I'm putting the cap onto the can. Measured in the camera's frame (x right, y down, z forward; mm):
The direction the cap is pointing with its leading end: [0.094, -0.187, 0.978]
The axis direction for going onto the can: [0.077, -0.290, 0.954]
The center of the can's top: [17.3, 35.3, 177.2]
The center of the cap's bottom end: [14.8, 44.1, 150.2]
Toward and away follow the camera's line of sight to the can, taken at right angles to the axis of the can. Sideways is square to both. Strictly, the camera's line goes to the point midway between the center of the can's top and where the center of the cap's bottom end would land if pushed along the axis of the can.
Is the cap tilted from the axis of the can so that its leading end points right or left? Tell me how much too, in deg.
1° right
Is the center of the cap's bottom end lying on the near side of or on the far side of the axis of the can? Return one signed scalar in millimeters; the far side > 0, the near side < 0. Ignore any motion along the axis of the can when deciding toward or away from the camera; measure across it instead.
+0.5
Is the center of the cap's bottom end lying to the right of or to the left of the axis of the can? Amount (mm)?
0.3 mm left
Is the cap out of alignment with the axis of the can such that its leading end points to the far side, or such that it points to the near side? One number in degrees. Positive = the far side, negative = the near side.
+6
